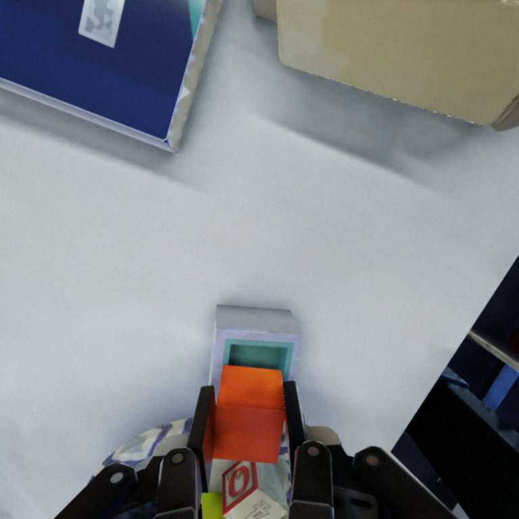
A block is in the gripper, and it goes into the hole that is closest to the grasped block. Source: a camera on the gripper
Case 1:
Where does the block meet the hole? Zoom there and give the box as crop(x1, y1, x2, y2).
crop(200, 310, 360, 470)
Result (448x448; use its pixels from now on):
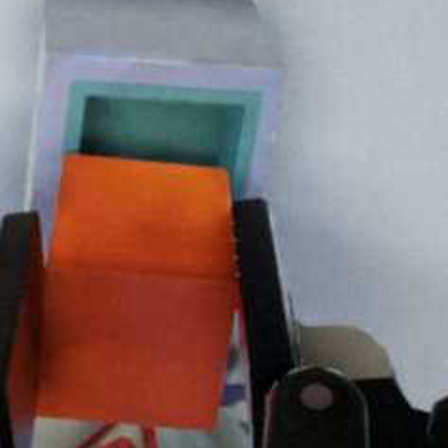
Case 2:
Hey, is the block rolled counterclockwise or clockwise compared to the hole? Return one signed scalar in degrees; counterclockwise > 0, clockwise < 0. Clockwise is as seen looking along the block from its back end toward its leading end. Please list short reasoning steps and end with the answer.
Across its leading end, its midline runs from [56, 219] to [216, 234]
Matched to the hole, that would run from [57, 218] to [216, 235]
So it's rolled about 1° counterclockwise
Answer: 1
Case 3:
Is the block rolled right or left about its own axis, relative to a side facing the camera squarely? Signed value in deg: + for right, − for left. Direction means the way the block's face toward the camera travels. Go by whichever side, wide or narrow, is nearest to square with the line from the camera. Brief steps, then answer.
Across its leading end, its midline runs from [56, 219] to [216, 234]
Square to the camera, that would run from [56, 225] to [217, 228]
So it's rolled about 5° right
Answer: 5
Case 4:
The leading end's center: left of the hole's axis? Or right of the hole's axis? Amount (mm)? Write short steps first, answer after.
Leading end at [137, 226], hole at [156, 170]
Gap along the axis ≈ 7.7 mm
Pushed straight in, it lands at [133, 201]
Its miss has a component of 26.8 px left
Scale that way ≈ 5.18 px/mm
Offset = 26.8 / 5.18 = 5.2 mm
Answer: Left, 5.2 mm
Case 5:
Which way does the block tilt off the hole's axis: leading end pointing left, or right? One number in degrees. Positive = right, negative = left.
6
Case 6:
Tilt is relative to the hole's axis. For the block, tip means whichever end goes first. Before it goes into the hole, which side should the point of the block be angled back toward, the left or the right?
It should be angled back toward the left.
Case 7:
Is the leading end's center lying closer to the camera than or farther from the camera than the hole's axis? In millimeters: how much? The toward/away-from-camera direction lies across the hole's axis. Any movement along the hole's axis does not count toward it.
Farther, 5.9 mm
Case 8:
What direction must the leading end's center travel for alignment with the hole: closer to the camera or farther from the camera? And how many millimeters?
Closer, 5.9 mm
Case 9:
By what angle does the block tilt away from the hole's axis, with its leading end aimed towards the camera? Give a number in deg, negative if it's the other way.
0
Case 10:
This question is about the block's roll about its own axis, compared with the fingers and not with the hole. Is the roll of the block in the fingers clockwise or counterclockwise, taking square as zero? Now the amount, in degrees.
Clockwise, 10°
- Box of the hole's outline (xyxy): [68, 95, 245, 240]
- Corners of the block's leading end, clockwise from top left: [64, 150], [227, 166], [206, 298], [50, 284]
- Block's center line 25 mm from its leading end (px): [134, 330]
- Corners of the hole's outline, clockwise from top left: [85, 95], [245, 104], [222, 240], [68, 234]
